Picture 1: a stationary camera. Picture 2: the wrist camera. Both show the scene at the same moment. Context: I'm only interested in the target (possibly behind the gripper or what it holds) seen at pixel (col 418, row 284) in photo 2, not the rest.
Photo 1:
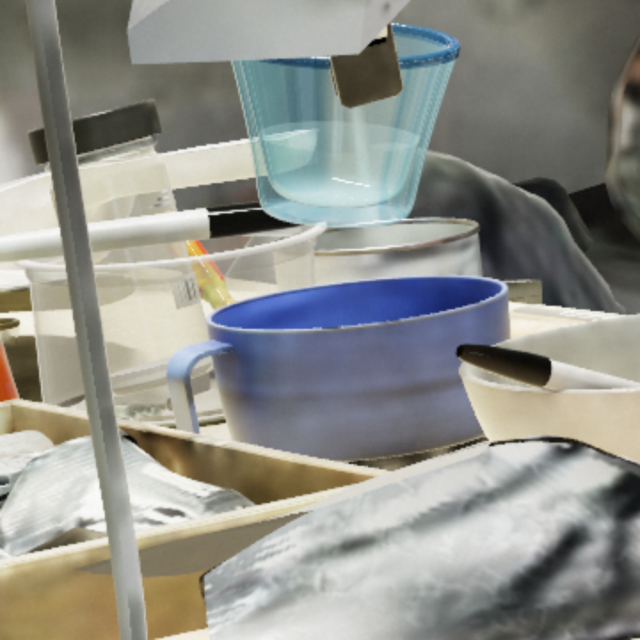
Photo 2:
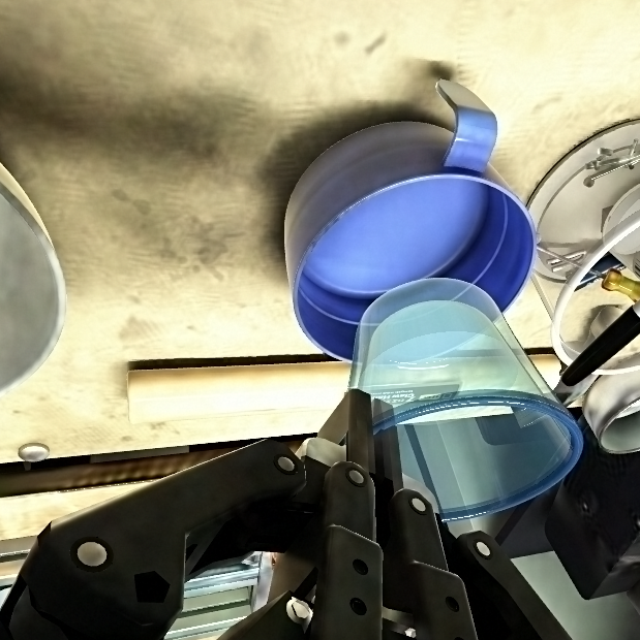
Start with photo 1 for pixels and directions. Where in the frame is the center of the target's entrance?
[356, 302]
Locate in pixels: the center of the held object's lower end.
[335, 213]
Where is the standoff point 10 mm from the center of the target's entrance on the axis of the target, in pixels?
[353, 274]
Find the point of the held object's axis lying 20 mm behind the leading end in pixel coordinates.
[337, 157]
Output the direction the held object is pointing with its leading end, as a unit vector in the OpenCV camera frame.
[-0.03, 0.97, 0.25]
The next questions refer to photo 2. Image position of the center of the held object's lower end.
[426, 323]
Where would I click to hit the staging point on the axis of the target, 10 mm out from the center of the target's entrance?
[426, 300]
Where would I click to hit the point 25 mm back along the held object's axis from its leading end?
[437, 377]
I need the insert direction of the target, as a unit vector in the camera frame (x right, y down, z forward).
[-0.27, -0.73, 0.62]
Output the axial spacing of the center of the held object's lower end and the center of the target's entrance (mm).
34
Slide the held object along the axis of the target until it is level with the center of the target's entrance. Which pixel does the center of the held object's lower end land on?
[401, 264]
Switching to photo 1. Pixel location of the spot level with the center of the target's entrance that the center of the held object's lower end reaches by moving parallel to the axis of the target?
[346, 309]
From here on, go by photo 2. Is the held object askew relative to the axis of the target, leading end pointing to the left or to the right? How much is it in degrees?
9.4 degrees right
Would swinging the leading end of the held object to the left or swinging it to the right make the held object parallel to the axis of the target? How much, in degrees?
9.4 degrees left
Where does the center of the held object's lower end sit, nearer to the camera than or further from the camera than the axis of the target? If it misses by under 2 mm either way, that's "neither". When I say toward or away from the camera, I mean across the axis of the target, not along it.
Nearer
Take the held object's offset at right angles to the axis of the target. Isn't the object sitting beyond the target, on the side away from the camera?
No
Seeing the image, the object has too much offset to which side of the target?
The left
